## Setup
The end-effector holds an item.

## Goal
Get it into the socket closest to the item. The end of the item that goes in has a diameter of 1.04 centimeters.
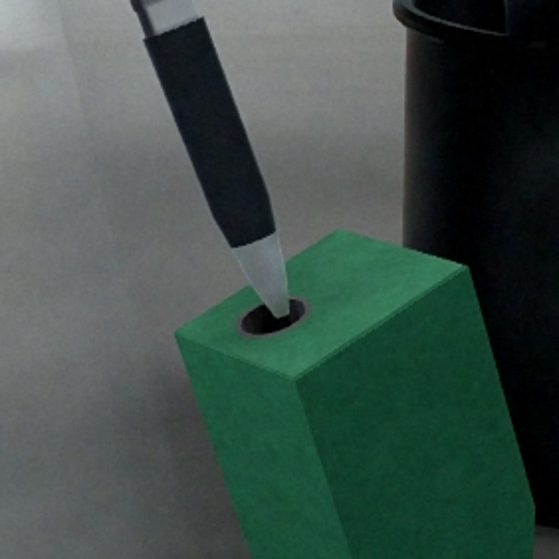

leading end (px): (282, 315)
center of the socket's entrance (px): (273, 316)
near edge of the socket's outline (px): (277, 331)
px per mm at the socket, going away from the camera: 2.6
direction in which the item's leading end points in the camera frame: [0.36, 0.92, 0.13]
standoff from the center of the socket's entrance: 2.0 mm
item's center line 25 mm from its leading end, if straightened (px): (241, 186)
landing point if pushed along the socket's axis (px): (285, 325)
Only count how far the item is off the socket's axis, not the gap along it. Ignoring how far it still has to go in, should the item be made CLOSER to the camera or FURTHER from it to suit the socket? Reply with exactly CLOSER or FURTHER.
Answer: FURTHER
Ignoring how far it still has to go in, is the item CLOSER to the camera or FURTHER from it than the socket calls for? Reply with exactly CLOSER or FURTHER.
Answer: CLOSER
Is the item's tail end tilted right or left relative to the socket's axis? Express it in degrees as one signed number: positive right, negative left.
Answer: -3
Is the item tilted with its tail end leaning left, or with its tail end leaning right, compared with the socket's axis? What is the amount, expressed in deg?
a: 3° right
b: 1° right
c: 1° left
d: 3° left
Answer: d
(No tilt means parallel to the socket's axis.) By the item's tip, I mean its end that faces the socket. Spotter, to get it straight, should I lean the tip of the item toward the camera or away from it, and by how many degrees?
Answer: Away from the camera, 17°
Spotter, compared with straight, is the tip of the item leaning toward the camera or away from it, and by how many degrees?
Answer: Toward the camera, 17°
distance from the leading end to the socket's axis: 4.9 mm
